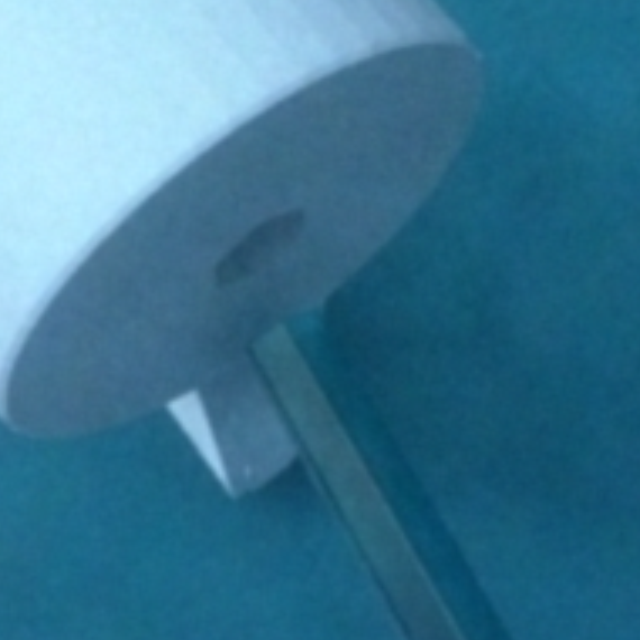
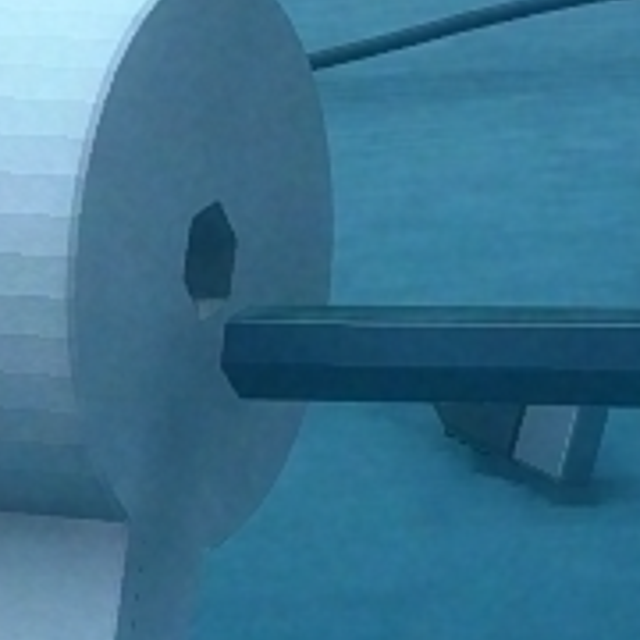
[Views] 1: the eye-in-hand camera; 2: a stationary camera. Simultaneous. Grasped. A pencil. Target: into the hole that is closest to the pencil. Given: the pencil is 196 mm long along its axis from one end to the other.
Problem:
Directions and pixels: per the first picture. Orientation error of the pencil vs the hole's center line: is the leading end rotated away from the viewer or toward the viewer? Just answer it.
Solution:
Away

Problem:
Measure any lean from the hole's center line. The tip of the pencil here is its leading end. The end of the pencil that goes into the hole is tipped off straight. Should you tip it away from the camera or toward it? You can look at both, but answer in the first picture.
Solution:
toward

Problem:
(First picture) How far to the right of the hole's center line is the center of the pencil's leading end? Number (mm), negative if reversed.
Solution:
-3.1

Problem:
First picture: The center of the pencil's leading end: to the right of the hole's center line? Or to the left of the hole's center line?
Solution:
Left

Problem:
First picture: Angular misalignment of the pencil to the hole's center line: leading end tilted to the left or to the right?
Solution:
Right

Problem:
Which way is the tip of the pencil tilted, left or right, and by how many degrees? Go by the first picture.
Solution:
Right, 7 degrees

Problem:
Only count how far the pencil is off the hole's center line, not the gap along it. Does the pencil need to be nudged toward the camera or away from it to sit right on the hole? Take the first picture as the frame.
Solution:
Toward it

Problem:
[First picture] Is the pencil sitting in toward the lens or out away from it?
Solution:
out
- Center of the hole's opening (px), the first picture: (260, 248)
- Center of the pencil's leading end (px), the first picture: (282, 334)
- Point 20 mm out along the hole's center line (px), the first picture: (398, 426)
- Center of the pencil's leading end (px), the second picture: (244, 351)
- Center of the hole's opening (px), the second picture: (210, 259)
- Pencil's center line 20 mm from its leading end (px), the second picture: (442, 354)
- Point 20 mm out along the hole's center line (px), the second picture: (419, 273)
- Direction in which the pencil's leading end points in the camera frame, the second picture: [-0.83, 0.00, 0.56]
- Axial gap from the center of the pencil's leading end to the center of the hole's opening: 5.2 mm
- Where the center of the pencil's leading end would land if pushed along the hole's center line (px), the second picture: (190, 347)
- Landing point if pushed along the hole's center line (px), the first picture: (249, 291)

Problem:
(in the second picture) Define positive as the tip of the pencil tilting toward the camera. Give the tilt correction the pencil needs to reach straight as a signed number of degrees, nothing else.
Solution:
7

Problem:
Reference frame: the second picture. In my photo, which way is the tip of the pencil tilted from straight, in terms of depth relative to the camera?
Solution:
Away from the camera

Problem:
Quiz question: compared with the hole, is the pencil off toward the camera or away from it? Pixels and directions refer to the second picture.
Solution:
Toward it
